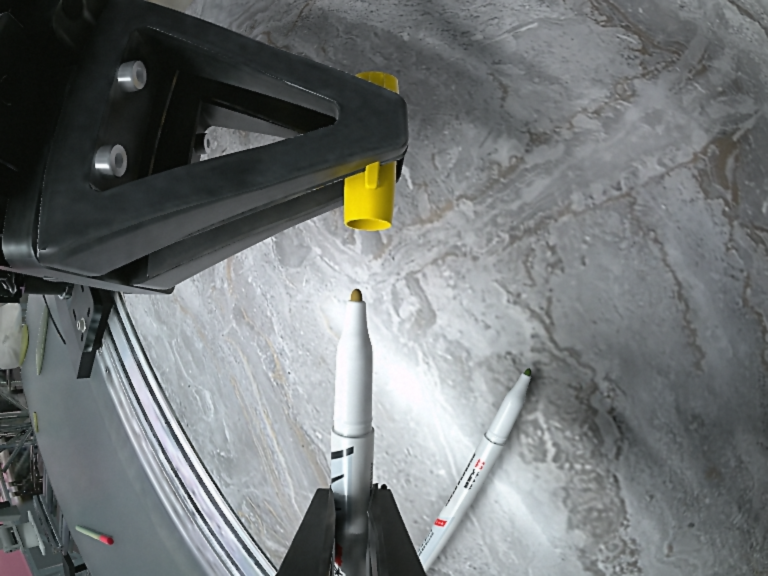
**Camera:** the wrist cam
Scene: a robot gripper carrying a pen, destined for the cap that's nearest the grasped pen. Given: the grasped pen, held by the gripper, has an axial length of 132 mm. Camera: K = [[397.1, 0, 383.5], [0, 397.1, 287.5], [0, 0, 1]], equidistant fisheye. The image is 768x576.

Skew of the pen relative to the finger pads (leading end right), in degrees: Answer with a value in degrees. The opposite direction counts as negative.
-1

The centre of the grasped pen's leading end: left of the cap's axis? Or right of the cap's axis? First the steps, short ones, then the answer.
Leading end at (356, 288), cap at (368, 224)
Gap along the axis ≈ 15.0 mm
Pushed straight in, it lands at (359, 220)
Its miss has a component of 8.4 px left
Scale that way ≈ 4.45 px/mm
Offset = 8.4 / 4.45 = 1.9 mm
Answer: Left

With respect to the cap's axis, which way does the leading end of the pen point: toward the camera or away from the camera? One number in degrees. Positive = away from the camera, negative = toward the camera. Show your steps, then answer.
Leading end at (356, 288)
50 mm back along its center line: (351, 492)
If it were straight, that would be at (350, 508)
The difference has a component of 13.9 px away from the camera
At about 1.71 px/mm, that's 13.9 / 1.71 = 8.1 mm
Its back end leans asin(8.1 / 50) = 9° that way, so its leading end points toward the camera
Answer: -9
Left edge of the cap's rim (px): (347, 224)
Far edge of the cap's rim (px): (367, 230)
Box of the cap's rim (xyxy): [347, 219, 388, 230]
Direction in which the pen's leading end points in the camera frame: [0.04, -1.00, -0.06]
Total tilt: 9°
